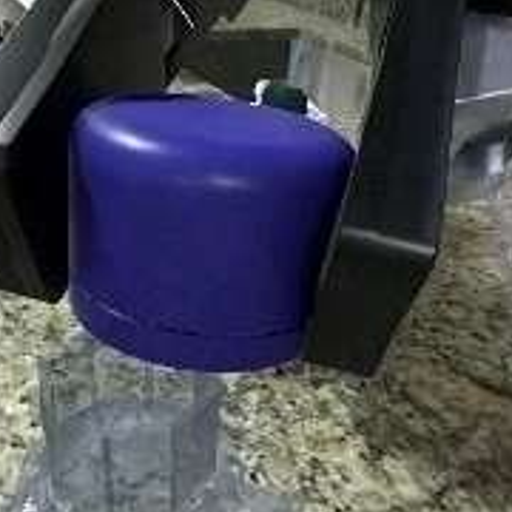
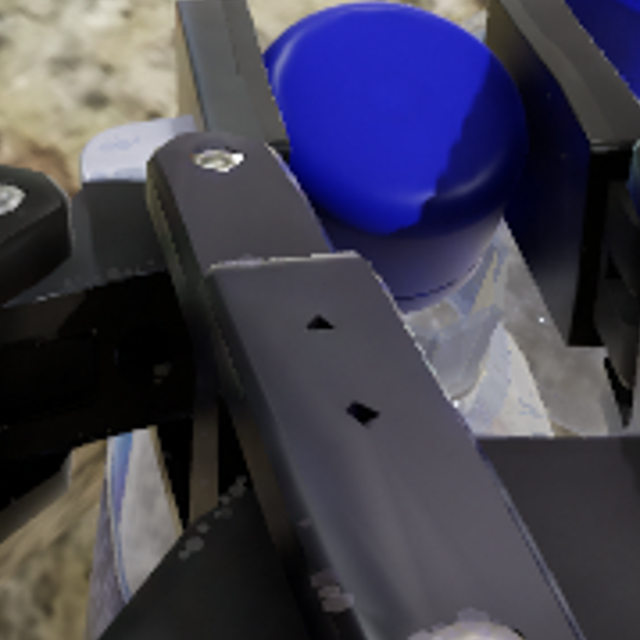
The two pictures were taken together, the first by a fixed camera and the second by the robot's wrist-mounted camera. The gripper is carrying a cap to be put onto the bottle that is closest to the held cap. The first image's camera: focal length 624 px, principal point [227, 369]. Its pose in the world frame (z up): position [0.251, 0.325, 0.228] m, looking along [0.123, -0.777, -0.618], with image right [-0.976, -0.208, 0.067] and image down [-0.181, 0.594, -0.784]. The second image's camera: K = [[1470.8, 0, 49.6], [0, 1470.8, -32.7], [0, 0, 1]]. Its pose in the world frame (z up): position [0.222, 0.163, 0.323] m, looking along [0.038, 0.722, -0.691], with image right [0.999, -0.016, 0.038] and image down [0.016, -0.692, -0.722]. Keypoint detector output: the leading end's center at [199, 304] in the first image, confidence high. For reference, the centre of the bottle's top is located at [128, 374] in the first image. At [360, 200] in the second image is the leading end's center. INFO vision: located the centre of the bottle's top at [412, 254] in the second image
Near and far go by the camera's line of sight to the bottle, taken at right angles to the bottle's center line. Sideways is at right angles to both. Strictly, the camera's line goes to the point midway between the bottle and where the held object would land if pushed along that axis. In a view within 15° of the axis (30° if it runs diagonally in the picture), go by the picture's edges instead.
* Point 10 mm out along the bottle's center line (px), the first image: [126, 307]
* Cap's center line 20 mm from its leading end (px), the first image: [221, 123]
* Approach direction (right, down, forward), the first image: [-0.07, 0.78, 0.62]
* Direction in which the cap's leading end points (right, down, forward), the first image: [-0.13, 0.84, 0.53]
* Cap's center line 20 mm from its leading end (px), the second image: [391, 99]
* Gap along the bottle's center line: 11.6 mm
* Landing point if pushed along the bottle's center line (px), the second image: [342, 259]
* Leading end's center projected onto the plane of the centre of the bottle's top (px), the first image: [196, 382]
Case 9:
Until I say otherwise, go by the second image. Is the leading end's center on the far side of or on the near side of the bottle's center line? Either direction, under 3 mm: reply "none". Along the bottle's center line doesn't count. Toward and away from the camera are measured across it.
Near side
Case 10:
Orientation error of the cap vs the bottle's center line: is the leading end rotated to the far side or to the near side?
Far side
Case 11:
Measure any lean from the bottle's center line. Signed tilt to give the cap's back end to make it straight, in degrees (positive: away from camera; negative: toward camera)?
+7°
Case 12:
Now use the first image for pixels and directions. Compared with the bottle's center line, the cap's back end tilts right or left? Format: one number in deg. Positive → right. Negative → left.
+4
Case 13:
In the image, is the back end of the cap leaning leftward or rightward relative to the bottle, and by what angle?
Rightward, 4°
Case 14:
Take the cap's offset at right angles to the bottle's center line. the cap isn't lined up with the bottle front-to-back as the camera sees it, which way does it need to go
back, away from the camera
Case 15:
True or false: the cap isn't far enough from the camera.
True
